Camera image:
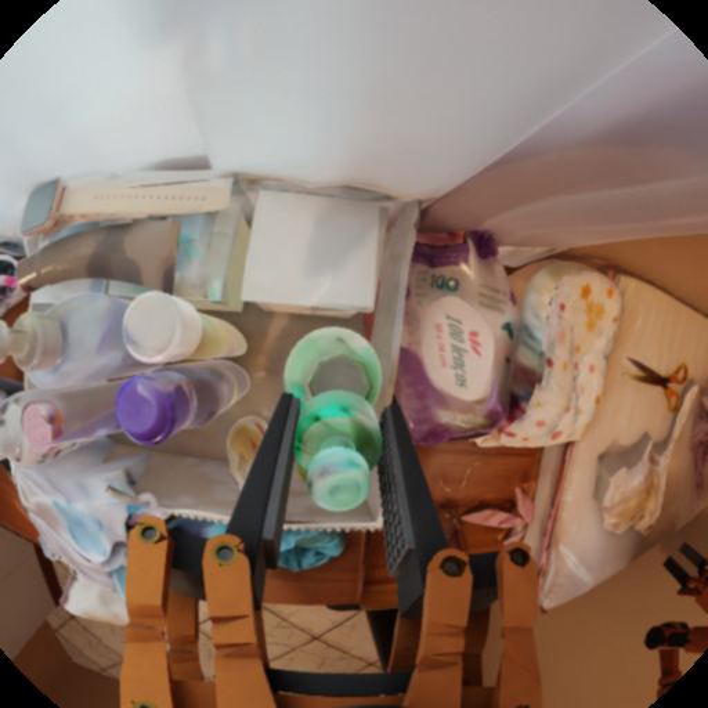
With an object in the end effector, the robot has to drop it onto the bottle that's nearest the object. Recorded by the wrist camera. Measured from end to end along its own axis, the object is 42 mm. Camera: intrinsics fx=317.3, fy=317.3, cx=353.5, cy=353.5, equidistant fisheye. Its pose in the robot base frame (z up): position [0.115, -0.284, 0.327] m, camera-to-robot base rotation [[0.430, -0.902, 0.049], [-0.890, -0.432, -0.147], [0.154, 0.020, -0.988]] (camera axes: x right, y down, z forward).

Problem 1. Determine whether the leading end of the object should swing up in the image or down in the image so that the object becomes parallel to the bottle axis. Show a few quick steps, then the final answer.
Leading end at [338, 427]
30 mm back along its center line: [338, 469]
If it were straight, that would be at [347, 449]
The difference has a component of 19.9 px down in the image
At about 2.82 px/mm, that's 19.9 / 2.82 = 7.1 mm
Its back end leans asin(7.1 / 30) = 14° that way, so its leading end points up in the image
Final answer: down

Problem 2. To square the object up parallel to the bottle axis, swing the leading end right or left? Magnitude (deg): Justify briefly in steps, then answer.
Leading end at [338, 427]
30 mm back along its center line: [338, 469]
If it were straight, that would be at [347, 449]
The difference has a component of 9.3 px left
At about 3.05 px/mm, that's 9.3 / 3.05 = 3.0 mm
Its back end leans asin(3.0 / 30) = 6° that way, so its leading end points right
Final answer: 6° left

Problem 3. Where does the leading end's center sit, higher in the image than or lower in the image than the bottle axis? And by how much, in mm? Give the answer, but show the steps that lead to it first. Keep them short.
Leading end at [338, 427], bottle at [341, 386]
Gap along the axis ≈ 6.8 mm
Pushed straight on, it lands at [336, 423]
Its miss has a component of 37.4 px down in the image
Scale that way ≈ 2.27 px/mm
Offset = 37.4 / 2.27 = 16.5 mm
Final answer: 16.5 mm lower

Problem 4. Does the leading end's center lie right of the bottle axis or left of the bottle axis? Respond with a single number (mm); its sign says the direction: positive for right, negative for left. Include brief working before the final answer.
Leading end at [338, 427], bottle at [341, 386]
Gap along the axis ≈ 6.8 mm
Pushed straight on, it lands at [336, 423]
Its miss has a component of 5.2 px left
Scale that way ≈ 2.3 px/mm
Offset = 5.2 / 2.3 = 2.3 mm
Final answer: -2.3

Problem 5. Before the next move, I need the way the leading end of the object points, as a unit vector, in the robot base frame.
[0.26, 0.01, -0.97]

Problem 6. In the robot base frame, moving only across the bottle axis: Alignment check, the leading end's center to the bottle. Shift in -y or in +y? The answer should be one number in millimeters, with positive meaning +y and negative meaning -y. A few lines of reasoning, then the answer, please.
Move right ≈ 2.3 mm, along [0.43, -0.90, 0.00]
Move down in the image ≈ -16.5 mm, along [-0.90, -0.43, 0.00]
y: 2.3 × -0.9 + -16.5 × -0.43 = 5.0 mm
Final answer: +5.0

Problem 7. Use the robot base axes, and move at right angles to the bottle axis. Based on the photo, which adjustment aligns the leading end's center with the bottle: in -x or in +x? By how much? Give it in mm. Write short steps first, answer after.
Move right ≈ 2.3 mm, along [0.43, -0.90, 0.00]
Move down in the image ≈ -16.5 mm, along [-0.90, -0.43, 0.00]
x: 2.3 × 0.43 + -16.5 × -0.9 = 15.8 mm
Final answer: 15.8 mm +x

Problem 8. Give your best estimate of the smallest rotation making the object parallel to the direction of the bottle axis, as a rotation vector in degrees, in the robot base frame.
[-1, 15, 0]
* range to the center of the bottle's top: 13.6 cm
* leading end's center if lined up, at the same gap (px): [343, 388]
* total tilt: 15°
